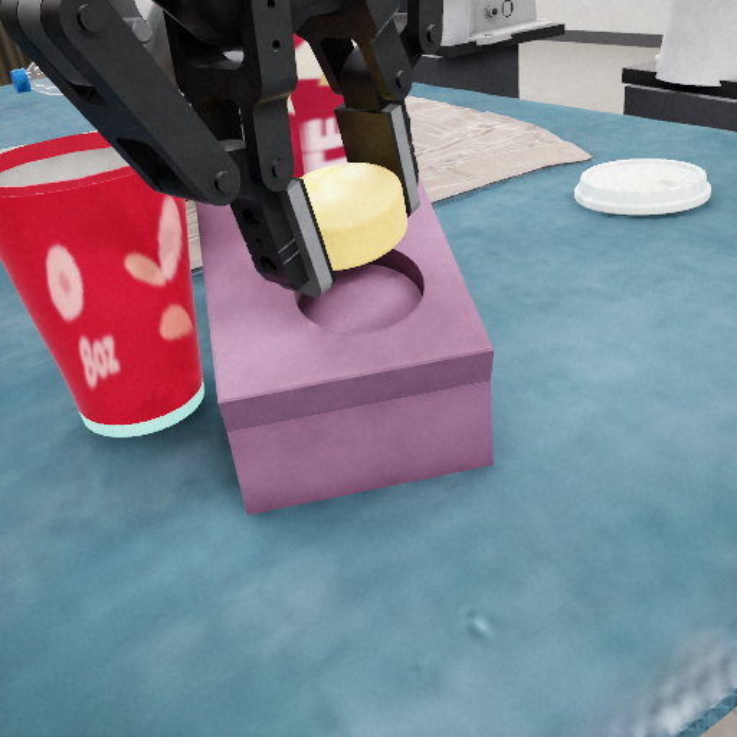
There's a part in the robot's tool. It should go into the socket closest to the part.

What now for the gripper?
Tilt the part's back end 7° right and 7° toward the camera, pivoting on its leading end. Shift the part 0.25 cm right and 0.20 cm toward the camera. Then push it straight in.
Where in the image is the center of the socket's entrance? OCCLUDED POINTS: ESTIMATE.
(358, 286)
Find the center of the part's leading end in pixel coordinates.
(347, 237)
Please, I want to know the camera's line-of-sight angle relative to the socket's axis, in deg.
46°
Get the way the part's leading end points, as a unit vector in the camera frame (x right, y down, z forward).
[0.17, 0.72, 0.67]
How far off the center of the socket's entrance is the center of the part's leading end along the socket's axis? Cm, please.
1.99 cm
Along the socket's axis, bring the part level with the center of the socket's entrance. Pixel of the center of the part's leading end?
(351, 282)
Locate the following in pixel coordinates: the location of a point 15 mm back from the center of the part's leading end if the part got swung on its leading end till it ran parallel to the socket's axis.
(344, 199)
